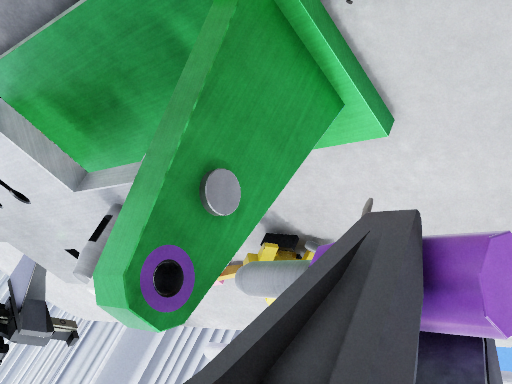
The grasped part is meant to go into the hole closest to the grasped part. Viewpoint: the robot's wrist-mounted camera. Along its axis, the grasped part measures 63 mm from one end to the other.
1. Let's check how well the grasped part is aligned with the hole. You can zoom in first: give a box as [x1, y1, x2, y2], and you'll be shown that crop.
[110, 120, 350, 360]
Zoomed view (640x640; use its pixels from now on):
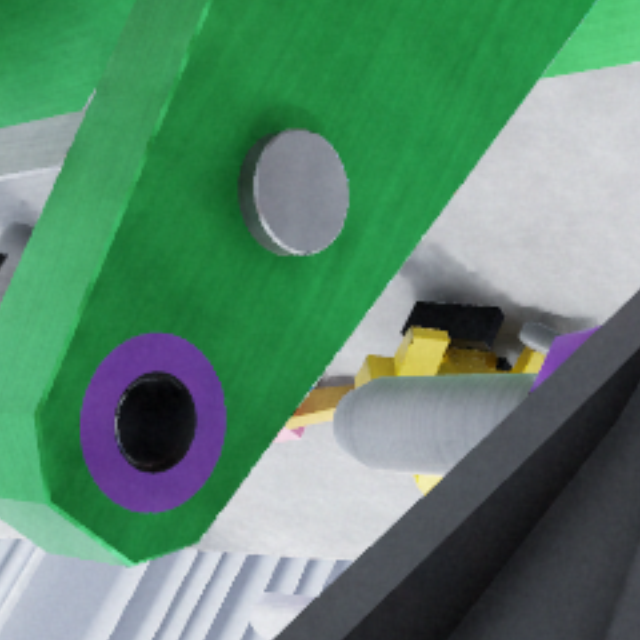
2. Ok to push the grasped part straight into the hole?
No. Tilt the grasped part's back end 8° away from the camera, pivoting on its leading end. Move the grasped part 1 mm toward the camera. Then push it straight in.
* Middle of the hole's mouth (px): (155, 422)
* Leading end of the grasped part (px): (358, 423)
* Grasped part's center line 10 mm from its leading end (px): (430, 425)
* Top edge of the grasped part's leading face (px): (359, 385)
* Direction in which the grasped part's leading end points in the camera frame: [-0.60, 0.12, 0.79]
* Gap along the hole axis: 29 mm
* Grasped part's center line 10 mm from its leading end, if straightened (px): (443, 425)
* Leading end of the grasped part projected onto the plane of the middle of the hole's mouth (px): (160, 419)
